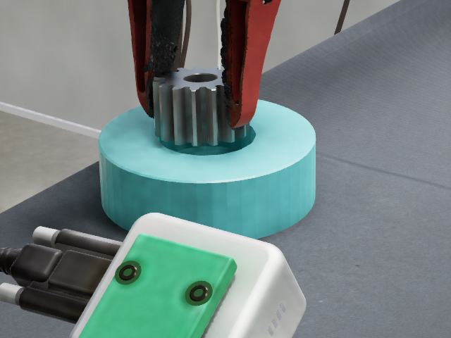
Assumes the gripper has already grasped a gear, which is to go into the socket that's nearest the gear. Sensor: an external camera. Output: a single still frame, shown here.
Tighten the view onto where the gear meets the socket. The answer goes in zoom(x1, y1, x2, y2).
zoom(110, 20, 280, 190)
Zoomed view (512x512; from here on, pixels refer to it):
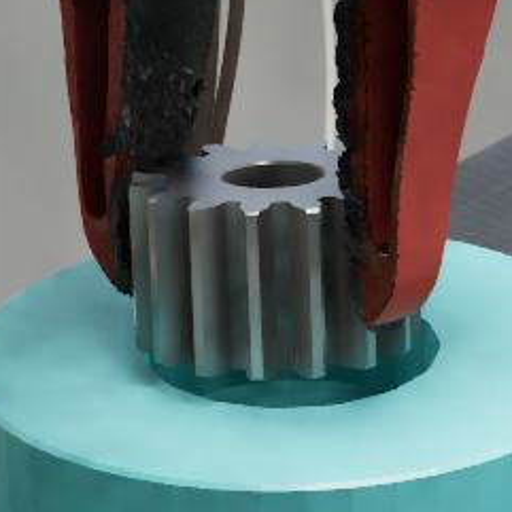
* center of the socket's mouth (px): (292, 347)
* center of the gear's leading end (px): (278, 338)
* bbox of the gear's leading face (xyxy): [137, 298, 421, 381]
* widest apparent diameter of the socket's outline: 295 px
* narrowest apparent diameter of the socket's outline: 118 px
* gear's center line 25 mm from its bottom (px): (272, 176)
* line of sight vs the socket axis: 66.4 deg
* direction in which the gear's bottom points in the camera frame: [0.03, 0.95, 0.31]
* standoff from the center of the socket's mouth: 2.4 mm
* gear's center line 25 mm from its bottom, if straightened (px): (274, 182)
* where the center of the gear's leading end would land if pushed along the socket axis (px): (278, 353)
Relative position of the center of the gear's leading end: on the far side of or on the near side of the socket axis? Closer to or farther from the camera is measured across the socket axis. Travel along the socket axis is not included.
near side
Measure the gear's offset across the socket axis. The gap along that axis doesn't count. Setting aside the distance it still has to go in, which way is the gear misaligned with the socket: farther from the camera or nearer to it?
Nearer
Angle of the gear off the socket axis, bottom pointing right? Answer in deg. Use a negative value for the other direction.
+0.5
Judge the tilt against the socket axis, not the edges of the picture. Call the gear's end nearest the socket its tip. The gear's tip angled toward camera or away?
toward
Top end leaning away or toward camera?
away
